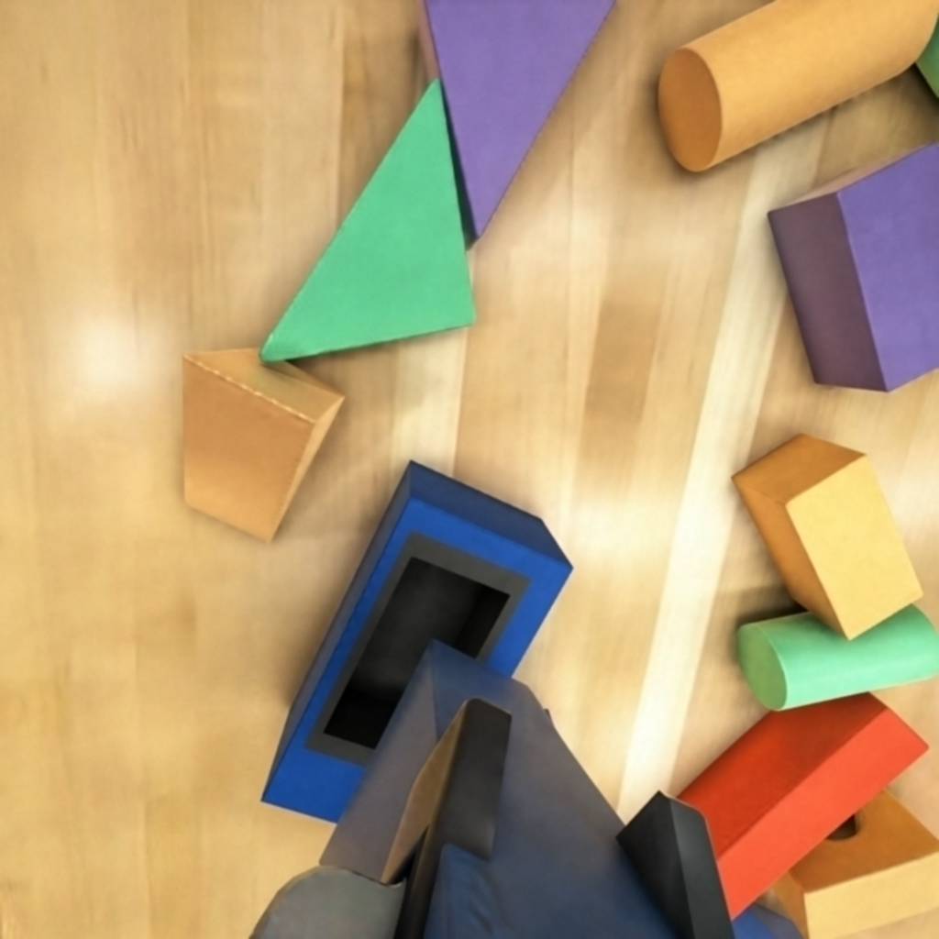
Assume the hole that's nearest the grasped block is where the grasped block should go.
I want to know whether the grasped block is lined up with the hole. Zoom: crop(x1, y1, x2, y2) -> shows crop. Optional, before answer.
crop(170, 379, 730, 939)
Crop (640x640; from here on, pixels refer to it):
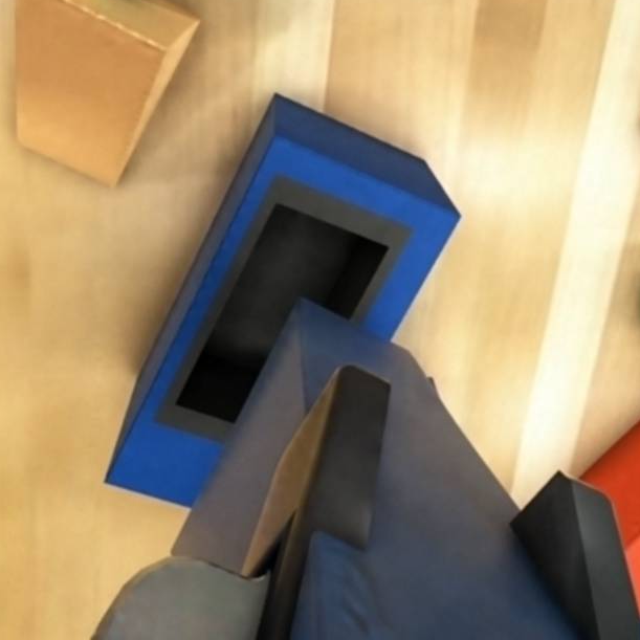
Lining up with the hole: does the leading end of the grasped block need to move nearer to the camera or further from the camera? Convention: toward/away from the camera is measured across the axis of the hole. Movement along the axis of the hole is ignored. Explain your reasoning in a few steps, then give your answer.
Leading end at (294, 446), hole at (280, 327)
Gap along the axis ≈ 27.7 mm
Pushed straight in, it lands at (292, 379)
Its miss has a component of 52.5 px further from the camera
Scale that way ≈ 2.68 px/mm
Offset = 52.5 / 2.68 = 19.6 mm
Final answer: Nearer
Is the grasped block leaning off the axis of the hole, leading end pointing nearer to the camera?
No
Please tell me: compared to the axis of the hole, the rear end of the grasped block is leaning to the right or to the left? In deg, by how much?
1° left
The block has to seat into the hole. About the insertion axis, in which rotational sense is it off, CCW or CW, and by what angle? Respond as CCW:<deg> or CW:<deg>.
CW:3
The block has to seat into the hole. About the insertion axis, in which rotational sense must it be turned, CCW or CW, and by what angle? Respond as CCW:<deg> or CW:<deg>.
CCW:3
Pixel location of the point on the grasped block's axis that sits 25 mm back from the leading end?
(294, 486)
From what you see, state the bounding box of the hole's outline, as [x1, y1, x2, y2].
[174, 200, 389, 440]
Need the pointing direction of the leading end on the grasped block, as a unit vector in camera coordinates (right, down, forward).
[-0.08, 0.16, 0.98]
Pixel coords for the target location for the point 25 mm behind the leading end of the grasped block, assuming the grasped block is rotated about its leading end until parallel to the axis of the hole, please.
(297, 527)
